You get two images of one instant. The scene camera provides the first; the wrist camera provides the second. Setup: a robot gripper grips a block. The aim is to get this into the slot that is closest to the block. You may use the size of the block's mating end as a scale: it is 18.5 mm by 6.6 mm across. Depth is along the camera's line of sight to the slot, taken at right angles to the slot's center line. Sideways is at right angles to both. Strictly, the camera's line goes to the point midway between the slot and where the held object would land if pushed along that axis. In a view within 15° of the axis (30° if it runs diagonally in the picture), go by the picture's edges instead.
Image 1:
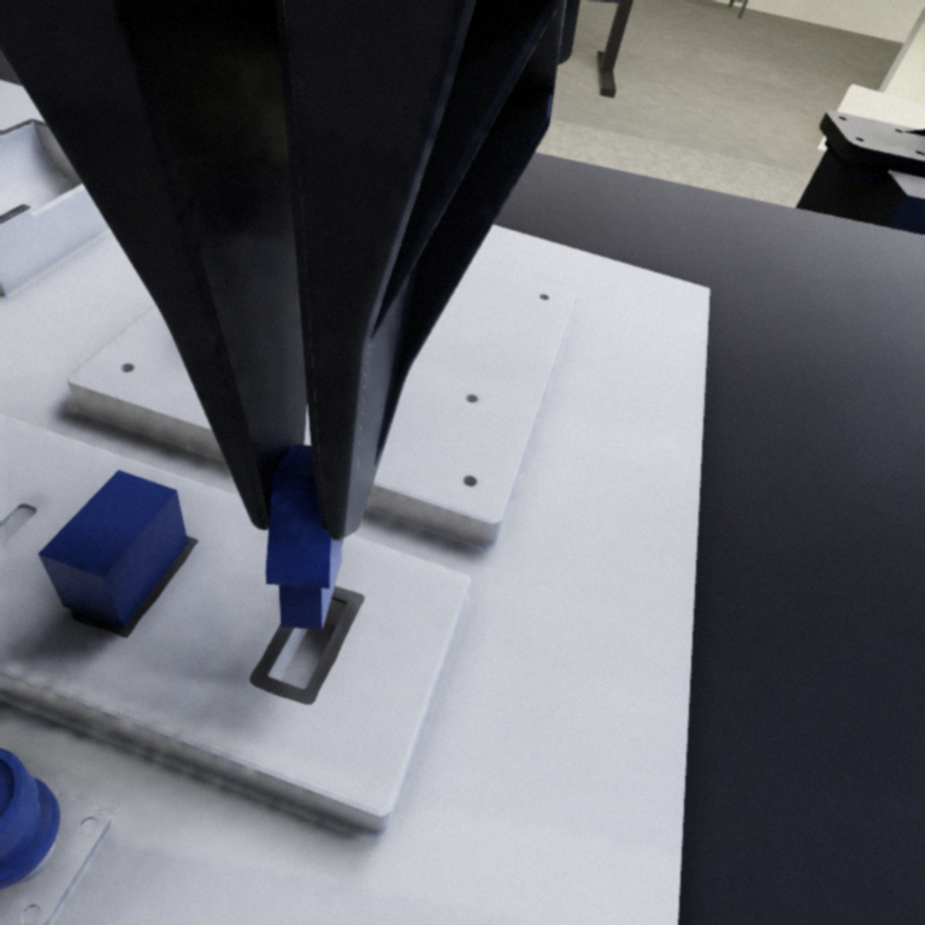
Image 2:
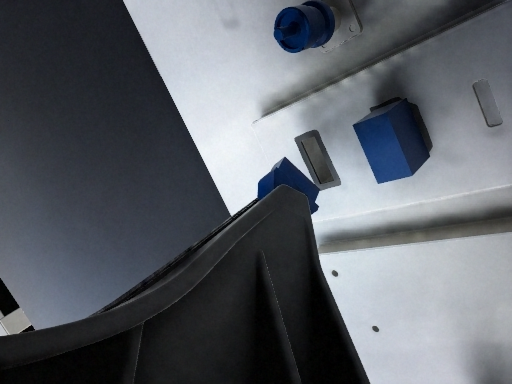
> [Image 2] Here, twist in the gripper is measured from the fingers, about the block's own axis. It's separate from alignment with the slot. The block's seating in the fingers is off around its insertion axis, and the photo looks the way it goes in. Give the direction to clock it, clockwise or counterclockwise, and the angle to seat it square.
clockwise, 6°

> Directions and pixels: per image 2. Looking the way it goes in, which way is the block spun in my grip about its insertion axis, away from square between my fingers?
Counterclockwise

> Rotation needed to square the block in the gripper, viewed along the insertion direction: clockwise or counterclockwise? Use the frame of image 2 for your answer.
Clockwise

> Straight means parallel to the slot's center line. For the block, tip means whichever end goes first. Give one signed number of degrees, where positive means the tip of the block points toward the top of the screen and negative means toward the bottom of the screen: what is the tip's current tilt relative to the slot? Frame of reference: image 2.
18

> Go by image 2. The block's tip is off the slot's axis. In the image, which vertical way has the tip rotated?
Up

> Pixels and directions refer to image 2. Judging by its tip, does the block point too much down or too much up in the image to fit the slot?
up

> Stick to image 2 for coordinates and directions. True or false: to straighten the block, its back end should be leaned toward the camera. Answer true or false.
false

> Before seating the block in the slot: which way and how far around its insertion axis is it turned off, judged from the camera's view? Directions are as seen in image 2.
counterclockwise 14°

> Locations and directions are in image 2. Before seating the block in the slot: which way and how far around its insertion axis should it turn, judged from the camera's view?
clockwise 14°
